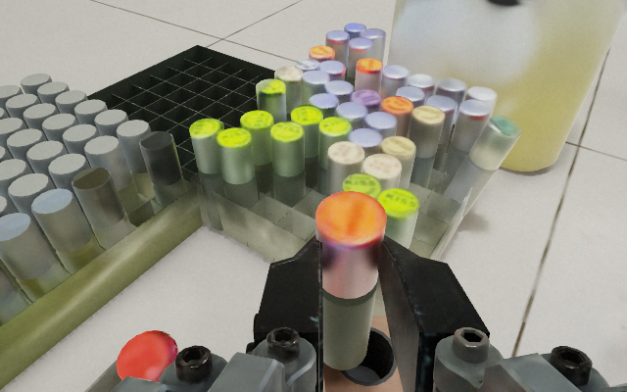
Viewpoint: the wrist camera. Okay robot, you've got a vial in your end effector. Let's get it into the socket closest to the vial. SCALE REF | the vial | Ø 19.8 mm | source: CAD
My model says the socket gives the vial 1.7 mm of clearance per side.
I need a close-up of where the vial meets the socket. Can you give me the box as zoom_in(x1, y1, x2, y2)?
zoom_in(210, 142, 460, 392)
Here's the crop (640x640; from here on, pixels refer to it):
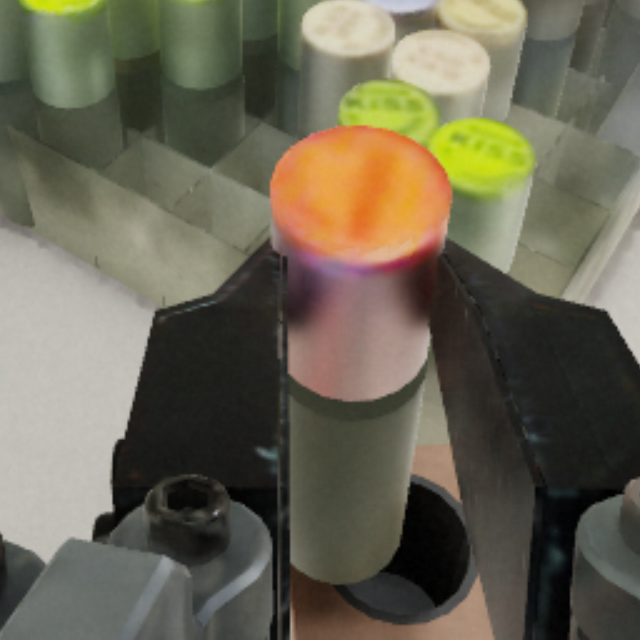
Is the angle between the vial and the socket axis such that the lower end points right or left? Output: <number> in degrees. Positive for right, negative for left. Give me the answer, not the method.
1
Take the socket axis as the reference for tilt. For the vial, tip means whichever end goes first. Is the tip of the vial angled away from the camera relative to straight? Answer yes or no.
yes
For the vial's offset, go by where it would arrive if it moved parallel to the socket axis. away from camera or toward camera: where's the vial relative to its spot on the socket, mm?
toward camera, 4.3 mm
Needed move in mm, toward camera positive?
-4.3 mm
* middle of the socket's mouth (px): (398, 543)
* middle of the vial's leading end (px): (337, 527)
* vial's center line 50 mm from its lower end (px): (350, 337)
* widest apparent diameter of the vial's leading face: 124 px
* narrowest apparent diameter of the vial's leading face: 115 px
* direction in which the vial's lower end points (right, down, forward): [0.01, 0.72, 0.69]
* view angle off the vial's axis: 27°
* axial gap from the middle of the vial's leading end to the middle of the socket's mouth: 9.2 mm
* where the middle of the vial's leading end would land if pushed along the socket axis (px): (334, 556)
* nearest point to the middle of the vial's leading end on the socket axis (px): (404, 514)
